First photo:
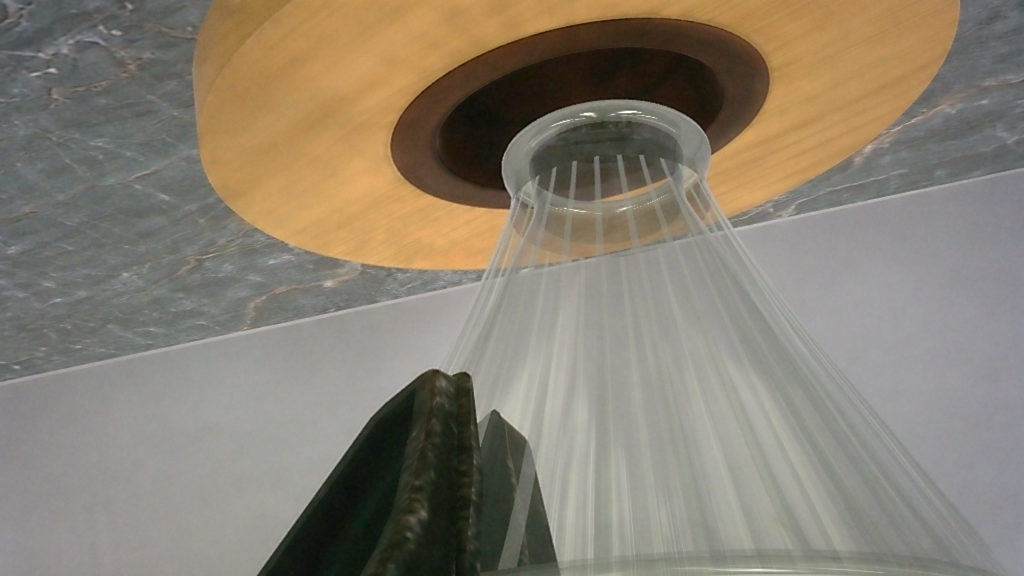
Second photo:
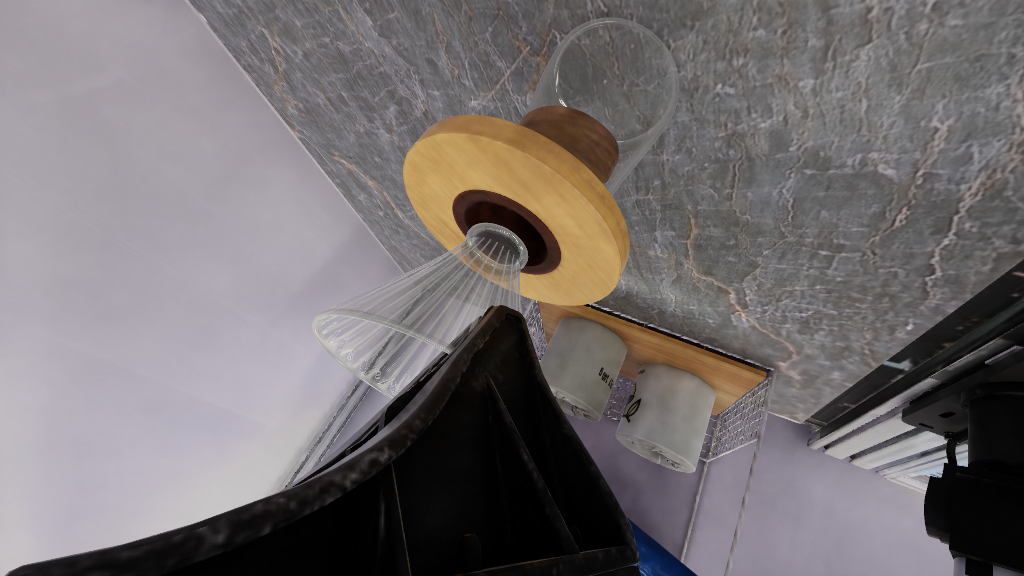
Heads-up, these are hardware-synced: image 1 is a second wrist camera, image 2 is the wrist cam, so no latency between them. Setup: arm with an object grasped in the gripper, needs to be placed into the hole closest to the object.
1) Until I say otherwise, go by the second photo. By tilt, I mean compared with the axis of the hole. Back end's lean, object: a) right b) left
a
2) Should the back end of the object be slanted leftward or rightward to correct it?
It should be slanted leftward.
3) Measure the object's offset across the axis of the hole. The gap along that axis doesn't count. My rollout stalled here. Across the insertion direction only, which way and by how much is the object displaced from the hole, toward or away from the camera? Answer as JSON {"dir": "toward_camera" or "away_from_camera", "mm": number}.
{"dir": "away_from_camera", "mm": 4}
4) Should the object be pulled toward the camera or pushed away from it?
pulled
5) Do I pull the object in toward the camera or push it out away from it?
Pull it in toward the camera, 4 mm.
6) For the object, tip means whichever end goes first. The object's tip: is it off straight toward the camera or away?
Away, by 9°.
